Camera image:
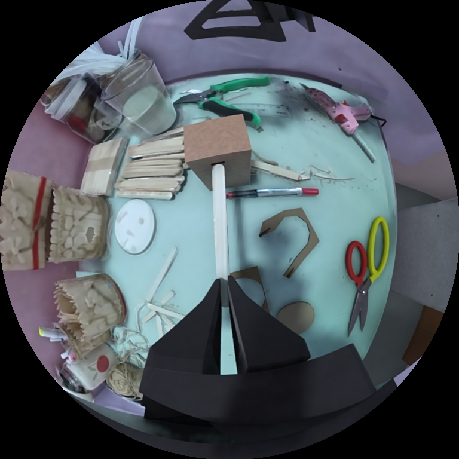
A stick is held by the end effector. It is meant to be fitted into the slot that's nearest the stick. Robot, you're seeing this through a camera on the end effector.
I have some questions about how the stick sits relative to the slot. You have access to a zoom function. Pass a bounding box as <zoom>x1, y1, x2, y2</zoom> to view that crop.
<zoom>170, 140, 270, 240</zoom>
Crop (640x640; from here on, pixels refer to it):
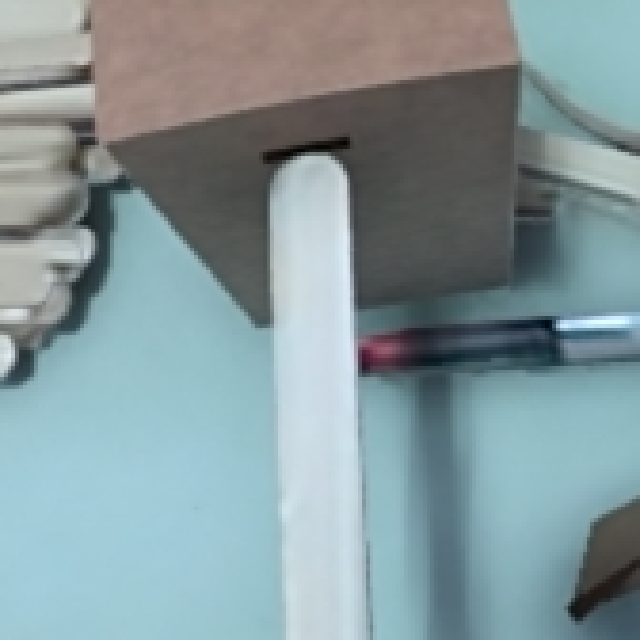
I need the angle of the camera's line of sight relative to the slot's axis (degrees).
63 deg
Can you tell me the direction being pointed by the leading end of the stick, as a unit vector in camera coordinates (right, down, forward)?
[-0.06, -0.99, 0.13]
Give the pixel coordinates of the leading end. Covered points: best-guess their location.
[307, 157]
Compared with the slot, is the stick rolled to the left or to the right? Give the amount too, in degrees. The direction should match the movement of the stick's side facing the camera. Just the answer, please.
Left, 6 deg
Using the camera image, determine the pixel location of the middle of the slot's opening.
[305, 150]
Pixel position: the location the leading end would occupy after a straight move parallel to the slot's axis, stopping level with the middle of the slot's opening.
[306, 150]
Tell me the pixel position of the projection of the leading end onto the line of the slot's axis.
[306, 157]
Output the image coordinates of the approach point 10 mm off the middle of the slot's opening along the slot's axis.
[315, 218]
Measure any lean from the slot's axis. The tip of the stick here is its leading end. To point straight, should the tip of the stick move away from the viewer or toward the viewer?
toward
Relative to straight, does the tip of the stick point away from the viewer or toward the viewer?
away
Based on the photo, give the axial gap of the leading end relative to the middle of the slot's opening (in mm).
1.1 mm
